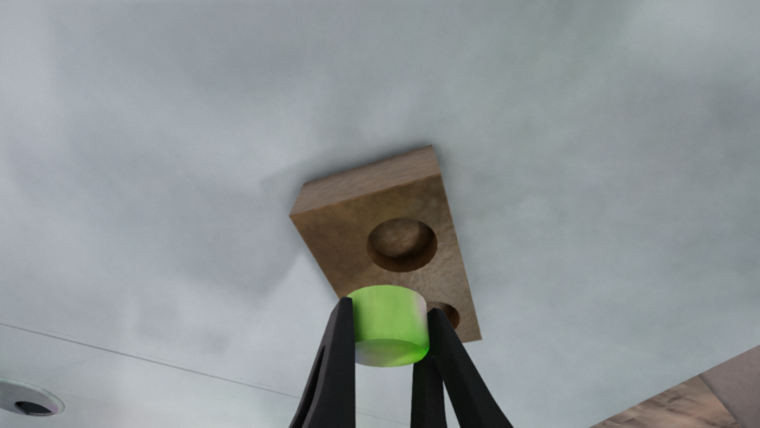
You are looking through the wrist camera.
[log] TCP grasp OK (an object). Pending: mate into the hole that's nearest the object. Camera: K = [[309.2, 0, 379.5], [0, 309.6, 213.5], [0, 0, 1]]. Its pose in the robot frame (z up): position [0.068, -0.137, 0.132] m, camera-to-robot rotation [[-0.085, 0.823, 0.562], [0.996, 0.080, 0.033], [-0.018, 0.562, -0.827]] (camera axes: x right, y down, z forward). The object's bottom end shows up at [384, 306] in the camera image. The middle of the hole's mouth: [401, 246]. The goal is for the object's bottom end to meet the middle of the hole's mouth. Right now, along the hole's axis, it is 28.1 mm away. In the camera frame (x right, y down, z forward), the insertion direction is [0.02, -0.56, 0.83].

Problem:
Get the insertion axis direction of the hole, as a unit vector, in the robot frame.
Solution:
[0.00, 0.00, -1.00]
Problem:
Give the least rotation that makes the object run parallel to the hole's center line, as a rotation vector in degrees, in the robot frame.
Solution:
[2, -13, 0]
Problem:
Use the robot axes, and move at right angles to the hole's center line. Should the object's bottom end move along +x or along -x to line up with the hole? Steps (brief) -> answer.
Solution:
Move right ≈ 7.5 mm, along [-0.13, 0.99, 0.00]
Move farther from the camera ≈ -4.3 mm, along [0.99, 0.13, 0.00]
x: 7.5 × -0.13 + -4.3 × 0.99 = -5.2 mm
Answer: -x
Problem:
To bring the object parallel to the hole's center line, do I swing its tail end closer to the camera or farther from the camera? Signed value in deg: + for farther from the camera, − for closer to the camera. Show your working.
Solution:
If it were straight, the object would be seen about 51° from end-on
It's seen about 64° from end-on
Its tail end leans 64 - 51 = 13° farther from the camera, so its leading end points closer to the camera
Answer: -13
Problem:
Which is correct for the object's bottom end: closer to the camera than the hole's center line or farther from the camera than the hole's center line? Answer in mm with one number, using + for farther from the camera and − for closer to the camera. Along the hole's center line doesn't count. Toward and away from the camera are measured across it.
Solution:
4.3
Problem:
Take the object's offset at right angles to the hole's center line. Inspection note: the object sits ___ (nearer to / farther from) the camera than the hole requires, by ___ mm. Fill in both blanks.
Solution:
Farther from, 4.3 mm
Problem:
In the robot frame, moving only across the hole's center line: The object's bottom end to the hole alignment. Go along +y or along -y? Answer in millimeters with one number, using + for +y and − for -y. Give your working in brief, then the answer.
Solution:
Move right ≈ 7.5 mm, along [-0.13, 0.99, 0.00]
Move farther from the camera ≈ -4.3 mm, along [0.99, 0.13, 0.00]
y: 7.5 × 0.99 + -4.3 × 0.13 = 6.9 mm
Answer: 6.9
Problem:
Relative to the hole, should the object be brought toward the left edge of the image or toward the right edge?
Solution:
It should be brought toward the right edge.
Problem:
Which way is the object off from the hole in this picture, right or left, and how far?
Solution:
Left, 7.5 mm
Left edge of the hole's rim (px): [366, 247]
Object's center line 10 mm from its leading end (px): [384, 333]
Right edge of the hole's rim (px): [437, 246]
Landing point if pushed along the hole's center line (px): [384, 254]
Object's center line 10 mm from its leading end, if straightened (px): [384, 329]
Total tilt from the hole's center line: 13°
